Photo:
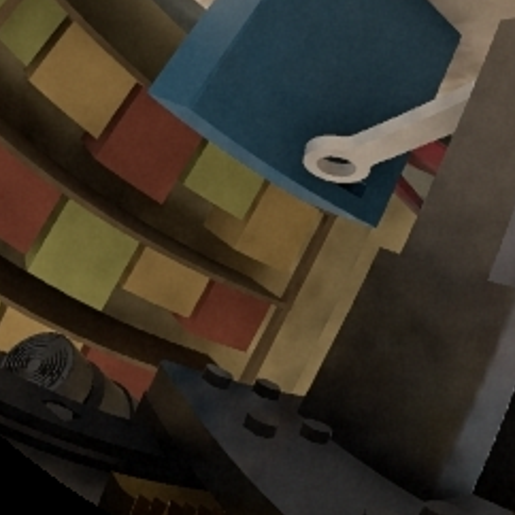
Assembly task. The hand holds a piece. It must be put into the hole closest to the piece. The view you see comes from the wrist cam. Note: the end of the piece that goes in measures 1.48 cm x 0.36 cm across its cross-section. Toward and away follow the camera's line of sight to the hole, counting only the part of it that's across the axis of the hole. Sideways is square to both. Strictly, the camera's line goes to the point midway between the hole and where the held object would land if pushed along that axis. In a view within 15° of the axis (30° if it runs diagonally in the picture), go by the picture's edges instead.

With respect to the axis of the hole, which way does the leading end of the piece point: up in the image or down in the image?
down
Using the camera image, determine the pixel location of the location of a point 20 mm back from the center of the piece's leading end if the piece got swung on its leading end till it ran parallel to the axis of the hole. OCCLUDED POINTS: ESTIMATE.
(369, 183)
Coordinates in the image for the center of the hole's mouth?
(343, 179)
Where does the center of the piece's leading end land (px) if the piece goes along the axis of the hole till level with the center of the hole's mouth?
(306, 165)
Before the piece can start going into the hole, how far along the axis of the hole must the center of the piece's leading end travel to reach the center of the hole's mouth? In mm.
4 mm
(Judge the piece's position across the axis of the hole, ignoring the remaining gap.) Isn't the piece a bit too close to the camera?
Yes
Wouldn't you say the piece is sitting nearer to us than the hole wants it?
Yes
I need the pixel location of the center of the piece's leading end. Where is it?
(315, 168)
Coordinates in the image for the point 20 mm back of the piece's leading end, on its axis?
(378, 143)
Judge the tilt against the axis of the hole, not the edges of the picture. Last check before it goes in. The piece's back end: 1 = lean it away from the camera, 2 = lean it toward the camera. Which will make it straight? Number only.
2
